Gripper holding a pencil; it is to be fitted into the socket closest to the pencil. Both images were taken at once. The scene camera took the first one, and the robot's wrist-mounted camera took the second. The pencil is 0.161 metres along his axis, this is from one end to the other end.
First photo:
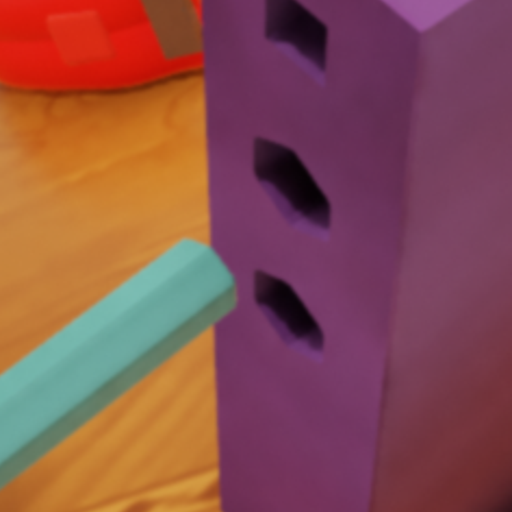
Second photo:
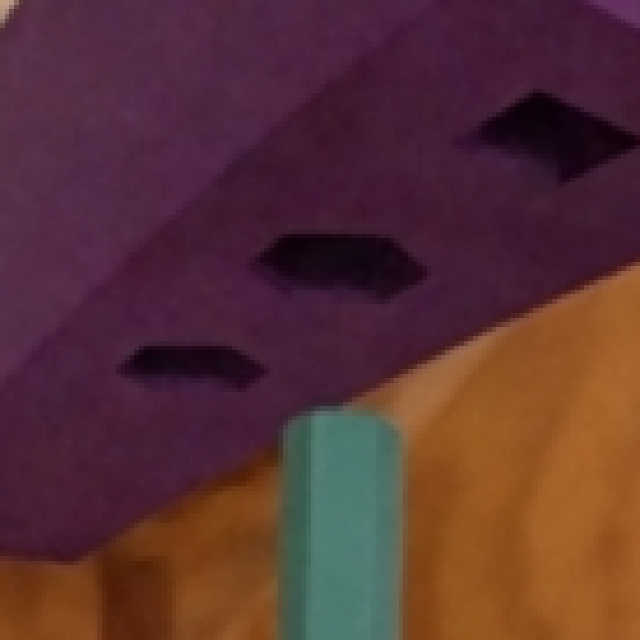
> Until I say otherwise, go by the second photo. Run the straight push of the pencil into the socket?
No. Move the pencil 2 mm to the near side. Then push it straight in.
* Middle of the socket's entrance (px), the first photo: x=291, y=189
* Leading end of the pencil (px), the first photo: x=213, y=270
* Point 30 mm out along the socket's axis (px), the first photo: x=67, y=345
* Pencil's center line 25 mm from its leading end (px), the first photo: x=24, y=414
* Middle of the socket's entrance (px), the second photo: x=337, y=268
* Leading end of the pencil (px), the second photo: x=343, y=424
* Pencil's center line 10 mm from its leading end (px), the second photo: x=340, y=549
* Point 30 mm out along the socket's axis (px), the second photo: x=323, y=639
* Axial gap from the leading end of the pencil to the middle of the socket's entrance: 13 mm
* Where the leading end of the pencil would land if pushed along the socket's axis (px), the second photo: x=348, y=281
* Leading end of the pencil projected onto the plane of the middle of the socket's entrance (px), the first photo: x=302, y=207
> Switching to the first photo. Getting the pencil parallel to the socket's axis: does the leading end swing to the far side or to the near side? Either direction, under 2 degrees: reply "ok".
ok
